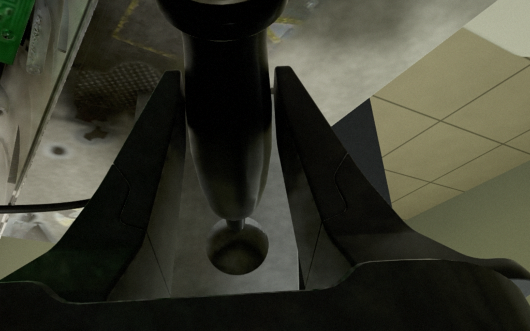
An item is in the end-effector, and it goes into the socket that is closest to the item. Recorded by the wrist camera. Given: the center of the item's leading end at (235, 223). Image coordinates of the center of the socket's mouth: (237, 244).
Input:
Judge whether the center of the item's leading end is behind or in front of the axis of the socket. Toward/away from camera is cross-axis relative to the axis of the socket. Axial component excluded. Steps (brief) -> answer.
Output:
Leading end at (235, 223), socket at (237, 244)
Gap along the axis ≈ 18.6 mm
Pushed straight in, it lands at (236, 239)
Its miss has a component of 4.7 px away from the viewer
Scale that way ≈ 2.22 px/mm
Offset = 4.7 / 2.22 = 2.1 mm
Answer: Behind
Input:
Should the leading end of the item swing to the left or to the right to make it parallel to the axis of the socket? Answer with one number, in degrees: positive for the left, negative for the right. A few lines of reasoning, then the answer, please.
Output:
Leading end at (235, 223)
50 mm back along its center line: (232, 163)
If it were straight, that would be at (233, 163)
The difference has a component of 1.3 px to the left
At about 3.18 px/mm, that's 1.3 / 3.18 = 0.4 mm
Its back end leans asin(0.4 / 50) = 0° that way
Answer: 0
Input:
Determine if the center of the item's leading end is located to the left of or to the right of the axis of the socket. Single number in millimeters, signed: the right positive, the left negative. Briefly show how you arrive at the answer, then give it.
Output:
Leading end at (235, 223), socket at (237, 244)
Gap along the axis ≈ 18.6 mm
Pushed straight in, it lands at (236, 239)
Its miss has a component of 0.6 px to the left
Scale that way ≈ 2.35 px/mm
Offset = 0.6 / 2.35 = 0.3 mm
Answer: -0.3
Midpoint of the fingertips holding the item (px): (220, 81)
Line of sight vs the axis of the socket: 20 degrees
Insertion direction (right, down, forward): [-0.03, 0.47, 0.88]
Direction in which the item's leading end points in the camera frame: [-0.03, 0.47, 0.88]
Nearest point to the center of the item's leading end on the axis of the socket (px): (236, 228)
